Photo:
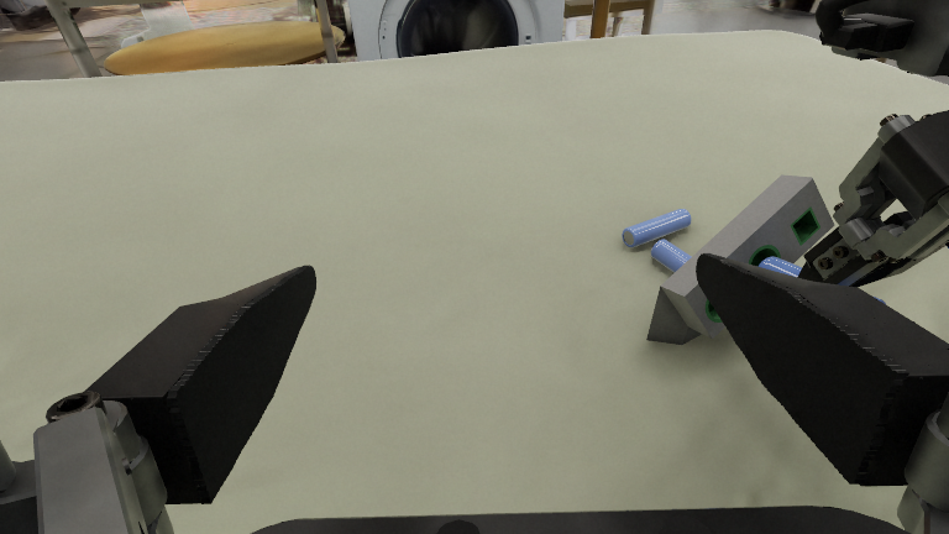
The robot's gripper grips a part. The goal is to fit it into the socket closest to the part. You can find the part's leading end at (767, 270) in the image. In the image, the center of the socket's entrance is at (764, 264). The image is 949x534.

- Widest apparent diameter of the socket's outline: 34 px
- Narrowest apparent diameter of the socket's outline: 25 px
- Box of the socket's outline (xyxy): [750, 248, 777, 280]
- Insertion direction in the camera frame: [-0.27, -0.24, 0.93]
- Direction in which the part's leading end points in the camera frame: [-0.23, -0.34, 0.91]
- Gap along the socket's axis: 6.8 mm
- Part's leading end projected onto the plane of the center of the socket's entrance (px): (758, 267)
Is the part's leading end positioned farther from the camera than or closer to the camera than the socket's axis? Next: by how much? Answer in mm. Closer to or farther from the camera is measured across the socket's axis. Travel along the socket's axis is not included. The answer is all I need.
Closer, 3.6 mm
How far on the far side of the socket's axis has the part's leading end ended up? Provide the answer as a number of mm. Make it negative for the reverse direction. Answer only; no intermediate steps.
-3.6
